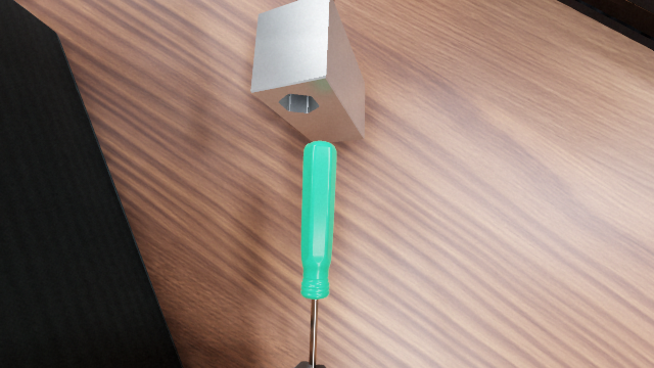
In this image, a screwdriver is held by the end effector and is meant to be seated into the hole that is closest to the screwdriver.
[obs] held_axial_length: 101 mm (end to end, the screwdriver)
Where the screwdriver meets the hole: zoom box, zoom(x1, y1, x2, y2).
zoom(190, 60, 430, 300)
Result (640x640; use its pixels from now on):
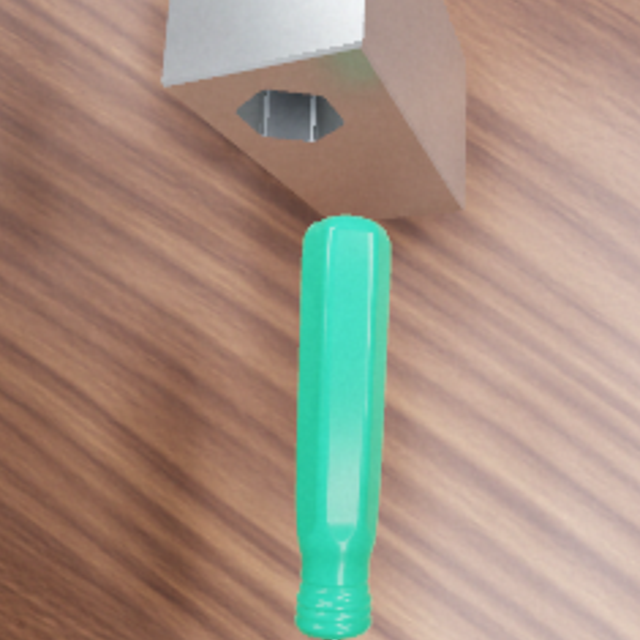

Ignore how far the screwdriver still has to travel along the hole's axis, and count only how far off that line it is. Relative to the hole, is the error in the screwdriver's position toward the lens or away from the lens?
Away from the lens

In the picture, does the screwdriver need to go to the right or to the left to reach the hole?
It needs to go to the left.

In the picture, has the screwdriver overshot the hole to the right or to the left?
It has overshot to the right.
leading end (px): (348, 220)
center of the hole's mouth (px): (290, 117)
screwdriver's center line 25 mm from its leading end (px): (340, 411)
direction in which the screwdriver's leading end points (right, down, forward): [0.03, -0.99, 0.13]
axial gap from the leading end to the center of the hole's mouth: 13 mm
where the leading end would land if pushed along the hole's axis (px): (352, 129)
